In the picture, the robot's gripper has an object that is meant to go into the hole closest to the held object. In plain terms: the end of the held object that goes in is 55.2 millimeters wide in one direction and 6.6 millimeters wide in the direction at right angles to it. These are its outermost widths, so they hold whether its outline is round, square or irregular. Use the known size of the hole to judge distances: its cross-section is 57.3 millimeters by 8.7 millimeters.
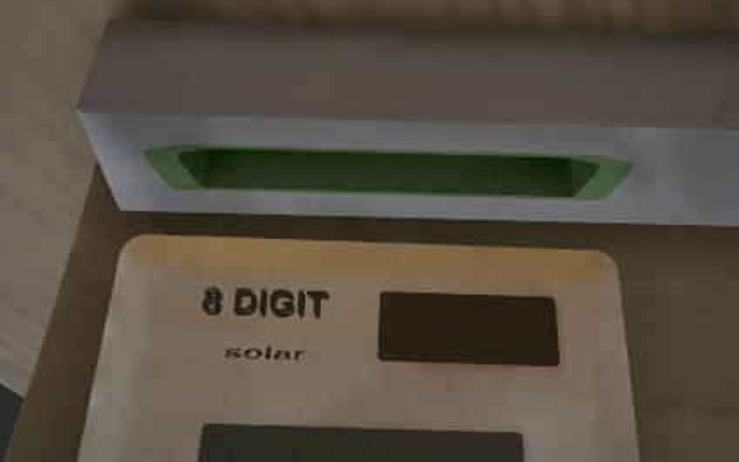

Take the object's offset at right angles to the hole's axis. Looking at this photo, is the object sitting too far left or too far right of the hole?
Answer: It's sitting too far left.
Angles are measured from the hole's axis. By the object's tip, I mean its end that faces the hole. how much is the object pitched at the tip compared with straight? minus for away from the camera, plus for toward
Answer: +9°
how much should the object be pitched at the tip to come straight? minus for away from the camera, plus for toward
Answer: -9°
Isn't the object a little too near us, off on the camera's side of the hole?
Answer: Yes
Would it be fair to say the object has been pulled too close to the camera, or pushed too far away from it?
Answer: pulled
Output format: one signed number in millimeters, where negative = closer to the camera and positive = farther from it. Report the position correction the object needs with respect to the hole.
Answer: 10
